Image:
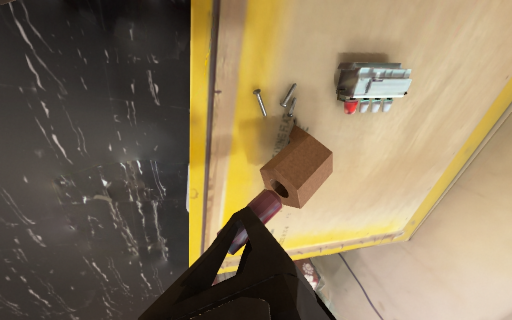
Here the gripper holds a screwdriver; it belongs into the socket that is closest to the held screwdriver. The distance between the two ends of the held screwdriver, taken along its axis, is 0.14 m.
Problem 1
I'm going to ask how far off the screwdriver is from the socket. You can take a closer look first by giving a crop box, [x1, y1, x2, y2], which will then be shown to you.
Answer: [220, 140, 320, 240]
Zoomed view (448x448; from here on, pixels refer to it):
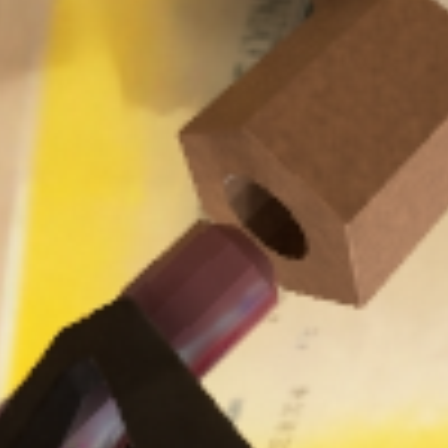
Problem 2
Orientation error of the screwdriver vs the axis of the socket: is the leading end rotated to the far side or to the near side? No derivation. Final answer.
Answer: near side
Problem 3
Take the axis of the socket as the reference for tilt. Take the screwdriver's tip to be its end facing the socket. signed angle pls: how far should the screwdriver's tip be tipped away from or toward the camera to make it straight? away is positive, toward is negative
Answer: +8°
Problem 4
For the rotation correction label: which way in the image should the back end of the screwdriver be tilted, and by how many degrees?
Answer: Right, 2°
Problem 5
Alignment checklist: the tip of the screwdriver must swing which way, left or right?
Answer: left
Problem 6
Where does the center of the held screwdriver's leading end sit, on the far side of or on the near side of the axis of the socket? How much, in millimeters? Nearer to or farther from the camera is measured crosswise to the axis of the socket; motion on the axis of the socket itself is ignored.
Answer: 7.3 mm to the near side
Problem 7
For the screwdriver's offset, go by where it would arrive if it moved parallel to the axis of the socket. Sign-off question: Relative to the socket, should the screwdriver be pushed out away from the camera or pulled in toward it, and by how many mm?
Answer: Out away from the camera, 7.3 mm
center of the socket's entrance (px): [264, 218]
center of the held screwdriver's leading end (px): [251, 249]
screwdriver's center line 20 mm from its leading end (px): [171, 325]
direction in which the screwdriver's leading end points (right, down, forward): [0.74, -0.61, 0.28]
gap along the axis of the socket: 9.4 mm
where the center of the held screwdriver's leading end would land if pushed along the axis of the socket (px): [284, 216]
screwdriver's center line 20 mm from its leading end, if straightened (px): [175, 326]
